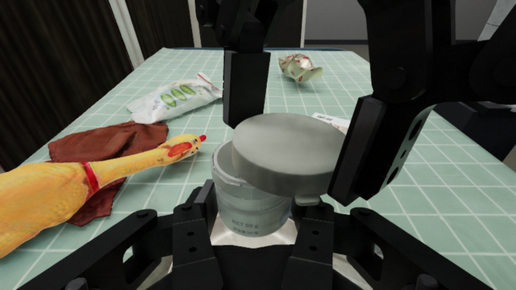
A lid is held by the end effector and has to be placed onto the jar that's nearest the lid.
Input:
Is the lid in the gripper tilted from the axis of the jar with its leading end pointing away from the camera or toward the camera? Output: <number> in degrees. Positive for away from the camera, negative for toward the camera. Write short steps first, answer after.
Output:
If it were straight, the lid would be seen about 52° from end-on
It's seen about 55° from end-on
Its top leans 55 - 52 = 3° away from the camera, so its leading end points toward the camera
Final answer: -3
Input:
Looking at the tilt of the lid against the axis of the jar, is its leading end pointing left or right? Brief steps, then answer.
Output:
Leading end at (289, 160)
10 mm back along its center line: (292, 142)
If it were straight, that would be at (291, 142)
The difference has a component of 1.1 px right
At about 2.28 px/mm, that's 1.1 / 2.28 = 0.5 mm
Its top leans asin(0.5 / 10) = 3° that way, so its leading end points left
Final answer: Left
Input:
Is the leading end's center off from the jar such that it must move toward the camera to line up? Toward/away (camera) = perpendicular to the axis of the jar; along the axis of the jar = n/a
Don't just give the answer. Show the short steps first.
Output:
Leading end at (289, 160), jar at (254, 154)
Gap along the axis ≈ 13.0 mm
Pushed straight on, it lands at (287, 180)
Its miss has a component of 24.4 px toward the camera
Scale that way ≈ 1.22 px/mm
Offset = 24.4 / 1.22 = 20.0 mm
Final answer: No
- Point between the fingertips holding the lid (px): (287, 147)
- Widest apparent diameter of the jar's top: 82 px
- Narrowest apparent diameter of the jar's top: 49 px
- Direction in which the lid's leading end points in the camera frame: [-0.06, 0.85, 0.53]
